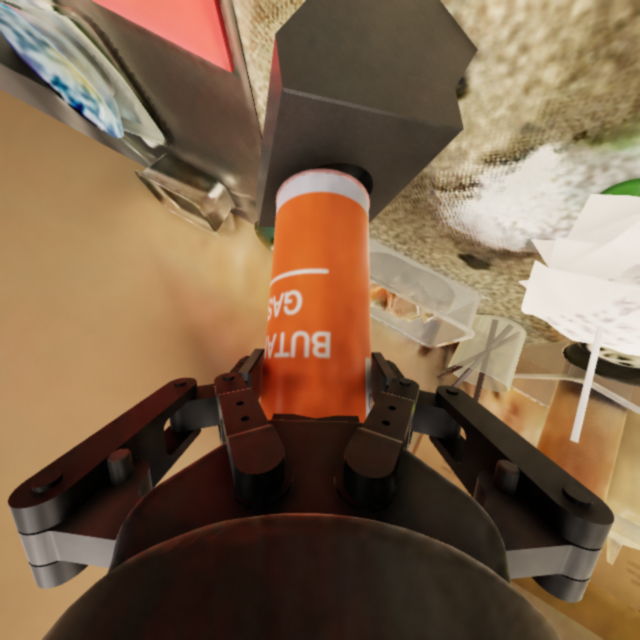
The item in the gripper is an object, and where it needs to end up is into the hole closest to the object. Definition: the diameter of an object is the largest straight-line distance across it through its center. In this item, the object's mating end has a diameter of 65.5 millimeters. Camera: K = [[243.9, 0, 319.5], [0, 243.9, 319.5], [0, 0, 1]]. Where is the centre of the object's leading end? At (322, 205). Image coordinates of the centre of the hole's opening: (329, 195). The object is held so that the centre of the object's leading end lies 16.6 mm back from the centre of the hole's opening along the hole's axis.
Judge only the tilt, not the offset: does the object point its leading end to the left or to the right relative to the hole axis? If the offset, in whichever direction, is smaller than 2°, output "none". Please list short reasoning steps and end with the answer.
Leading end at (322, 205)
50 mm back along its center line: (320, 270)
If it were straight, that would be at (332, 273)
The difference has a component of 10.8 px to the left
At about 1.48 px/mm, that's 10.8 / 1.48 = 7.3 mm
Its rear end leans asin(7.3 / 50) = 8° that way, so its leading end points to the right
Answer: Right
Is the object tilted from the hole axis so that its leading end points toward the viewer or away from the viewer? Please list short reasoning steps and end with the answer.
If it were straight, the object would be seen about 59° from end-on
It's seen about 51° from end-on
Its rear end leans 59 - 51 = 8° toward the viewer, so its leading end points away from the viewer
Answer: Away
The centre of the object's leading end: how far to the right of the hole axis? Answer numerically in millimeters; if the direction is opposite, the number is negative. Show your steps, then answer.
Leading end at (322, 205), hole at (329, 195)
Gap along the axis ≈ 16.6 mm
Pushed straight in, it lands at (319, 184)
Its miss has a component of 8.5 px to the left
Scale that way ≈ 1.34 px/mm
Offset = 8.5 / 1.34 = 6.3 mm
Answer: -6.3
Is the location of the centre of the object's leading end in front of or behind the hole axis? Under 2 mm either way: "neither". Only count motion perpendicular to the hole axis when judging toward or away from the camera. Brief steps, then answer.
Leading end at (322, 205), hole at (329, 195)
Gap along the axis ≈ 16.6 mm
Pushed straight in, it lands at (319, 184)
Its miss has a component of 12.8 px toward the viewer
Scale that way ≈ 0.83 px/mm
Offset = 12.8 / 0.83 = 15.4 mm
Answer: In front
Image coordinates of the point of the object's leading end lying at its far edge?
(326, 232)
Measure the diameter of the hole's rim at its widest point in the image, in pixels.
88 px
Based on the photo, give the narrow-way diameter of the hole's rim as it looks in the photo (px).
53 px
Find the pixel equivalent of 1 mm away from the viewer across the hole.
0.8
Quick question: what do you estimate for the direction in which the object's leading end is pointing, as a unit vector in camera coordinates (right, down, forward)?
[0.03, -0.97, 0.24]
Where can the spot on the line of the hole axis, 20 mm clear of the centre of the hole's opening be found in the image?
(333, 219)
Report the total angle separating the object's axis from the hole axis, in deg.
12°
